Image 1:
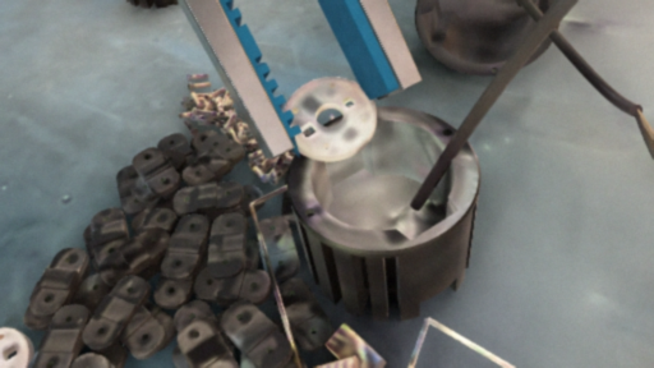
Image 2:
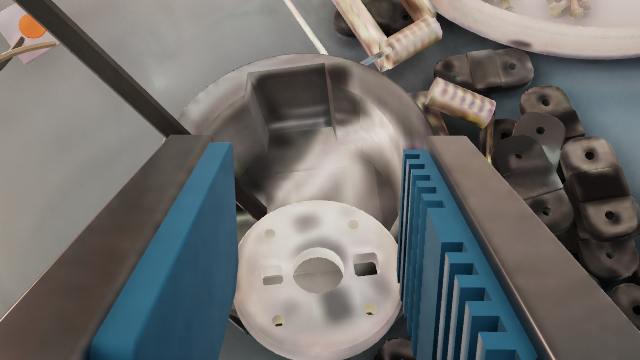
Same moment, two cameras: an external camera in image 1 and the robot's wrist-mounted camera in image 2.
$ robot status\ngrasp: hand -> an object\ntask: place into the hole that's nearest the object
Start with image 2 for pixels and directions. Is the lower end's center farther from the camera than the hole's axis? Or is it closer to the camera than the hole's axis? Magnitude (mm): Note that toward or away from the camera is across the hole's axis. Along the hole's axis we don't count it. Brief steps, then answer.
Image 2: lower end at (317, 279), hole at (294, 174)
Image 1: lower end at (330, 120), hole at (381, 170)
Let g be the gap along the axis, d the offset away from image 2's camera, and s the offset to the right in image 2
s ≈ -1.5 mm
In image 2 it looks -16.0 mm out along the axis: 0.43 g + 0.9 d + 0.02 s = -16.0
In image 1 it looks 15.0 mm out along the axis: 0.65 g - 0.54 d - 0.53 s = 15.0
Solving: g = 5.1 mm, d = -20.2 mm
Answer: closer, 20.2 mm
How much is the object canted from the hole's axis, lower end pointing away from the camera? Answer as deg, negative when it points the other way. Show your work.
Lower end at (317, 279)
10 mm back along its center line: (317, 243)
If it were straight, that would be at (311, 260)
The difference has a component of 14.9 px farther from the camera
At about 7.08 px/mm, that's 14.9 / 7.08 = 2.1 mm
Its rear end leans asin(2.1 / 10) = 12° that way, so its lower end points closer to the camera
Answer: -12
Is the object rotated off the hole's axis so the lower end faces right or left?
left
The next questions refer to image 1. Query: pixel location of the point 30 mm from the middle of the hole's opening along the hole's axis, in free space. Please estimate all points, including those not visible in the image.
(374, 83)
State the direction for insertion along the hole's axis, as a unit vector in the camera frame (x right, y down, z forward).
[0.12, 0.63, 0.76]
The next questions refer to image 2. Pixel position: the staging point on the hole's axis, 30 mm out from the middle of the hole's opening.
(264, 76)
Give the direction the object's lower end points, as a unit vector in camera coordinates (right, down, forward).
[0.00, 0.62, 0.79]
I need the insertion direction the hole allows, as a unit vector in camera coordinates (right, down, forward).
[0.09, 0.40, 0.91]
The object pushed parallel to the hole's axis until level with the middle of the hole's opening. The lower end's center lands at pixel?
(320, 287)
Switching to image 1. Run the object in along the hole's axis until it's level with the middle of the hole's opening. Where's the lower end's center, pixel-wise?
(332, 133)
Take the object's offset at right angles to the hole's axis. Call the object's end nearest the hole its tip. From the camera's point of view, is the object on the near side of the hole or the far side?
The far side.
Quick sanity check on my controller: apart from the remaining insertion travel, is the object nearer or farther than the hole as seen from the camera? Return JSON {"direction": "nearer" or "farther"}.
{"direction": "farther"}
